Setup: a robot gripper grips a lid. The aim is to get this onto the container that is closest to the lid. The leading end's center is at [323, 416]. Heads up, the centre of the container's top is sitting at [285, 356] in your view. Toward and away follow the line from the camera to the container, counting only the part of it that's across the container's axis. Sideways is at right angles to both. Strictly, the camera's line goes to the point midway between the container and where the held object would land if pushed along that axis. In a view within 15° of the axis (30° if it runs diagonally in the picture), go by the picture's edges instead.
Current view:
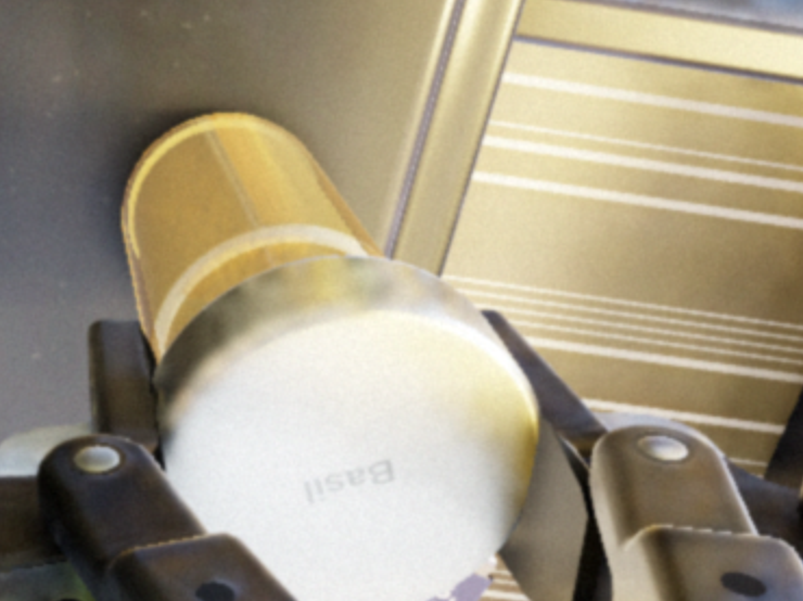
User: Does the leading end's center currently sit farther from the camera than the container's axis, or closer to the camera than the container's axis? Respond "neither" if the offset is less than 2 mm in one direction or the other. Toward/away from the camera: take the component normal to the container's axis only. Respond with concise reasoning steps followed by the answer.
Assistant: Leading end at [323, 416], container at [285, 356]
Gap along the axis ≈ 44.9 mm
Pushed straight on, it lands at [260, 278]
Its miss has a component of 81.5 px closer to the camera
Scale that way ≈ 5.66 px/mm
Offset = 81.5 / 5.66 = 14.4 mm
Answer: closer
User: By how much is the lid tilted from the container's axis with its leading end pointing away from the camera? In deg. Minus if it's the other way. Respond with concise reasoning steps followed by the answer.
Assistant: If it were straight, the lid would be seen about 31° from end-on
It's seen about 36° from end-on
Its back end leans 36 - 31 = 5° farther from the camera, so its leading end points closer to the camera
Answer: -5
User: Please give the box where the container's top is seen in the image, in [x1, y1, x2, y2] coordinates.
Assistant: [156, 234, 416, 468]
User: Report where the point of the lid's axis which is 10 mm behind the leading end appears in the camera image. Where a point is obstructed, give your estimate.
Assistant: [342, 464]
